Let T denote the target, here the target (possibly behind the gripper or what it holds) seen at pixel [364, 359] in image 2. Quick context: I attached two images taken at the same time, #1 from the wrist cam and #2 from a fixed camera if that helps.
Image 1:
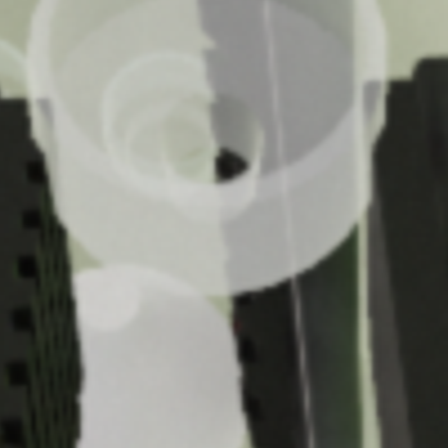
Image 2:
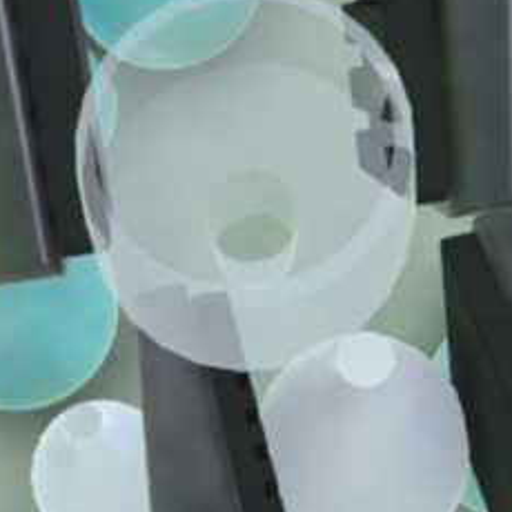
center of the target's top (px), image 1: (107, 299)
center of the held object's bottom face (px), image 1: (211, 184)
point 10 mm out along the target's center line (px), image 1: (98, 247)
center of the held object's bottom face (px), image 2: (255, 251)
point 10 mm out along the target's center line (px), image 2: (367, 307)
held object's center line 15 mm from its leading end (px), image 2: (245, 155)
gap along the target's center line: 20.9 mm
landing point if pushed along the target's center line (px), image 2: (267, 367)
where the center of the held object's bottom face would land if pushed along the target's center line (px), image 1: (216, 301)
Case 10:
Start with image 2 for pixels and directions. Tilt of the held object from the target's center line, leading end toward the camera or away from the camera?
away
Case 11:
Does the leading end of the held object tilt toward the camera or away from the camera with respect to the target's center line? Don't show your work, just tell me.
away
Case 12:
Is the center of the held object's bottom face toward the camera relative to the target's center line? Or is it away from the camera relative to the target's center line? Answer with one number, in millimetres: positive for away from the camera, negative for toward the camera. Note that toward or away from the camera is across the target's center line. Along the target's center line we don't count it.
-0.4
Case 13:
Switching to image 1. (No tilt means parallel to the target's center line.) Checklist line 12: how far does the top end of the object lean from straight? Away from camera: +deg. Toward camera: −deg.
4°
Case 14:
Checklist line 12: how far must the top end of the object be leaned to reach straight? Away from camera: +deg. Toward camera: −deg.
-4°
